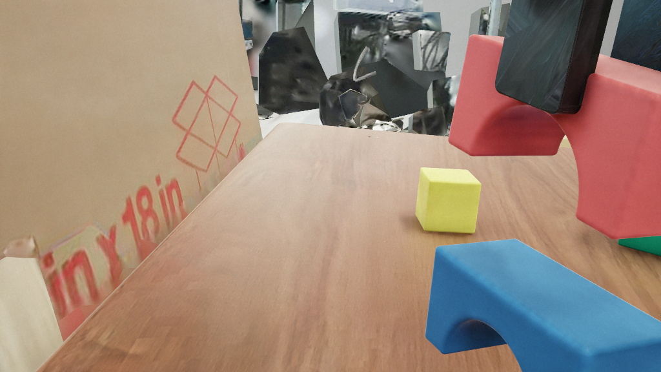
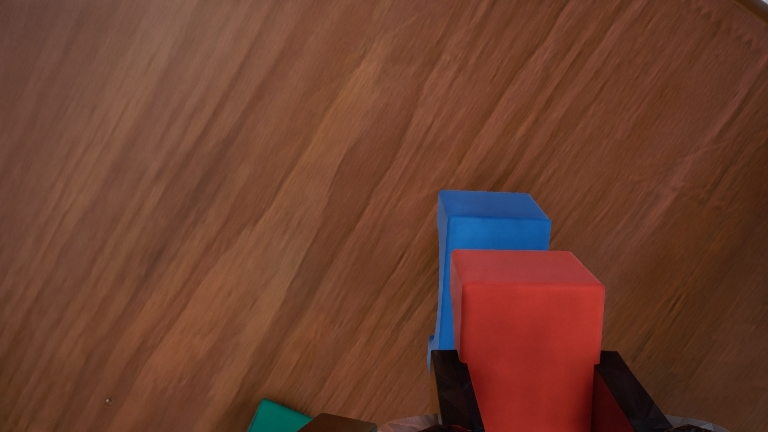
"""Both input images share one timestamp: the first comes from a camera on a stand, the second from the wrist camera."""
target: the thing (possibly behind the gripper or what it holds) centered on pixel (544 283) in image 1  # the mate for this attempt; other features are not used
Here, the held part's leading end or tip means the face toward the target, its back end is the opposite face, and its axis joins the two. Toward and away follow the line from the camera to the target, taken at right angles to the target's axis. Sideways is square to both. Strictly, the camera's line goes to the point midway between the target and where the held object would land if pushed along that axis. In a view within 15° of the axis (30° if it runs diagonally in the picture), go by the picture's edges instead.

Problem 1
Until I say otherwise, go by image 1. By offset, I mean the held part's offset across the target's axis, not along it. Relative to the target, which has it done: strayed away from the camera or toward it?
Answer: away
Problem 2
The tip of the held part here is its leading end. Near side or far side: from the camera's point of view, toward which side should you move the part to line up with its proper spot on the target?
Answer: Near side
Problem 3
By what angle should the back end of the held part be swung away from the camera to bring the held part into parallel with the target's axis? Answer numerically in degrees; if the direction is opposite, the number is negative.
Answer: 3
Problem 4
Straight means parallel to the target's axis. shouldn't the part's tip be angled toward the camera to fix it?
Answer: yes
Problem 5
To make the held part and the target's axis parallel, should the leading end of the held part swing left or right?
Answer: Right
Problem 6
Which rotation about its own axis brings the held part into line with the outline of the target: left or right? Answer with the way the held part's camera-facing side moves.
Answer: Left
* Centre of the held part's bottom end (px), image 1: (563, 183)
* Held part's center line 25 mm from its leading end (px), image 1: (591, 81)
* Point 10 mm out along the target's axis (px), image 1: (551, 246)
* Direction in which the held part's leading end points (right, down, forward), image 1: [-0.14, 0.93, 0.35]
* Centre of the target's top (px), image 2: (491, 319)
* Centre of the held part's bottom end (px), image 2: (505, 365)
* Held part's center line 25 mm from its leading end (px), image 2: (523, 410)
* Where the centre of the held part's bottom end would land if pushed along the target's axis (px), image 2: (488, 320)
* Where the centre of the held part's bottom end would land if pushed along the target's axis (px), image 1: (545, 282)
